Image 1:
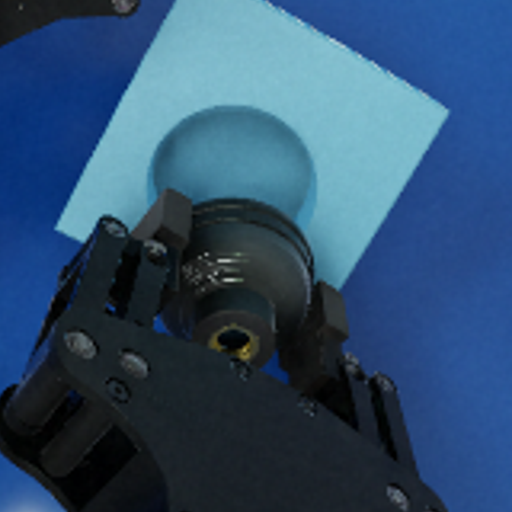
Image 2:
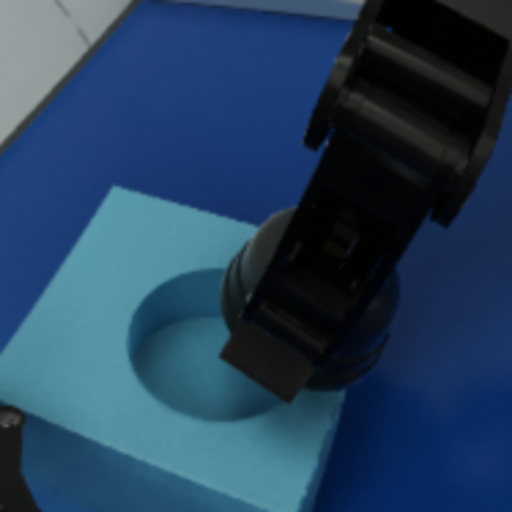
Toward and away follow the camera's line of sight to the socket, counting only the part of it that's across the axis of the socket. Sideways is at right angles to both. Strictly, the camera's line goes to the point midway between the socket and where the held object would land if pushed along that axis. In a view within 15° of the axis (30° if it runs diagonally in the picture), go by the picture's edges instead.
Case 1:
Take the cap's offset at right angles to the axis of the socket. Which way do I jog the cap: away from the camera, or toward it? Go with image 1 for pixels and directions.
toward
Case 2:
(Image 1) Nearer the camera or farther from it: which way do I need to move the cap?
Nearer the camera.
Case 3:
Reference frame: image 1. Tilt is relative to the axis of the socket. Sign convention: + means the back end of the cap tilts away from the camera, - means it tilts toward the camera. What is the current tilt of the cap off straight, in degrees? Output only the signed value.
+15
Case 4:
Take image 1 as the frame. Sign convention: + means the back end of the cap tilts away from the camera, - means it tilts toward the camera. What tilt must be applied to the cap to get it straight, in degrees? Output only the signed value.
-15
